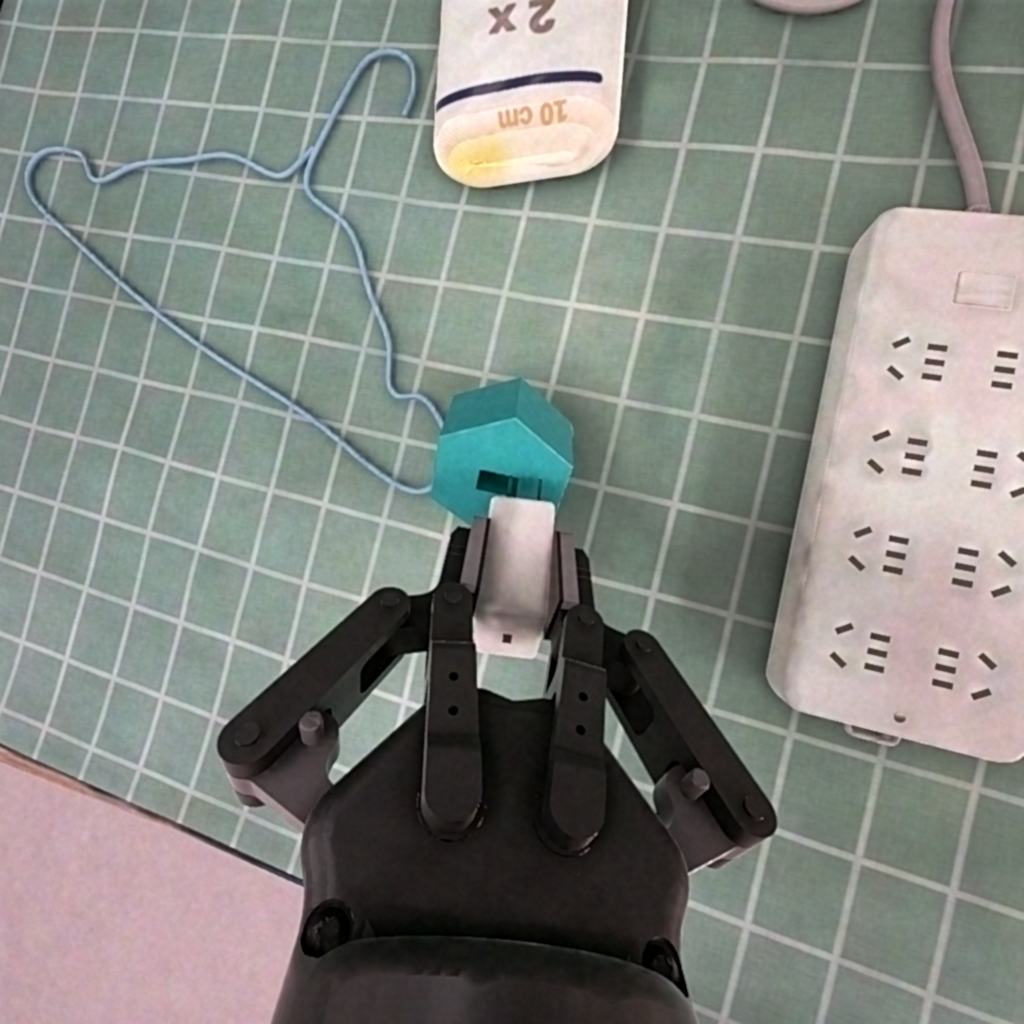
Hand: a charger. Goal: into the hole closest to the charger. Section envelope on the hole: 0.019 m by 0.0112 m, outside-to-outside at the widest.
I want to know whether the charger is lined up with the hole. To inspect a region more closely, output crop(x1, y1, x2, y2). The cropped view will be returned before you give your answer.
crop(440, 440, 620, 620)
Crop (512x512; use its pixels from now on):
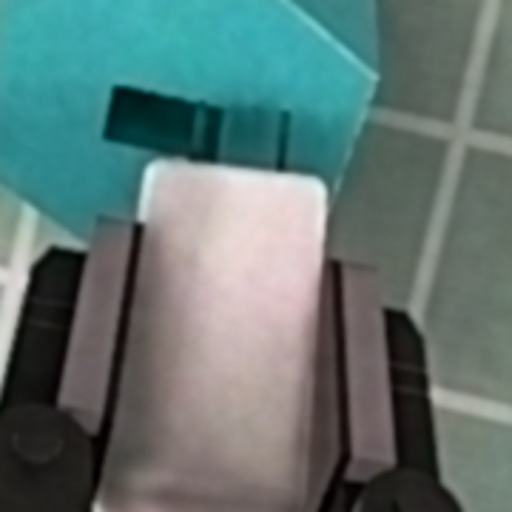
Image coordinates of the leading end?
[242, 117]
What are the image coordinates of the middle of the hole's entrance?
[166, 125]
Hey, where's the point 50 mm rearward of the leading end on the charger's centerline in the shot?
[209, 411]
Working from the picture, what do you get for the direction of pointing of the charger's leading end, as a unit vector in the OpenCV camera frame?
[0.10, -0.81, 0.58]
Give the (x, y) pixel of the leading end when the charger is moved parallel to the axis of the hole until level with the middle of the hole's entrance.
[243, 109]
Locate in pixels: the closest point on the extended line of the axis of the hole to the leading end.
[165, 133]
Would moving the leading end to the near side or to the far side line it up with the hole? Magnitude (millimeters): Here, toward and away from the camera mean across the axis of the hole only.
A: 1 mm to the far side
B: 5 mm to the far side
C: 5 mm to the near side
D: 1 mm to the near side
B
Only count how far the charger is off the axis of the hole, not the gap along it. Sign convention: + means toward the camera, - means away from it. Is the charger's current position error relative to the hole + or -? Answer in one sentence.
The error is +.
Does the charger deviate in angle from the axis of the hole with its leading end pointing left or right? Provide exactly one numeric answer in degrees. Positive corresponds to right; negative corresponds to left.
+1
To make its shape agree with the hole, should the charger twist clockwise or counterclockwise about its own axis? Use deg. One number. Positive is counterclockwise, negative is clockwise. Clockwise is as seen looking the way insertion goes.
-8
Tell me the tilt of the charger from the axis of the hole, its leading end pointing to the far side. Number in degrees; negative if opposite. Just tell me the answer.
-14
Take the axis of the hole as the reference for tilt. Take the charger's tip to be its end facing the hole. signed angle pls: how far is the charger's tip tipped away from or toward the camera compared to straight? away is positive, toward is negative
-14°
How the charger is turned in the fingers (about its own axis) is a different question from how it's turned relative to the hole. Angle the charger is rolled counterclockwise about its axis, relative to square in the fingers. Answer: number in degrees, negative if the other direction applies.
+7
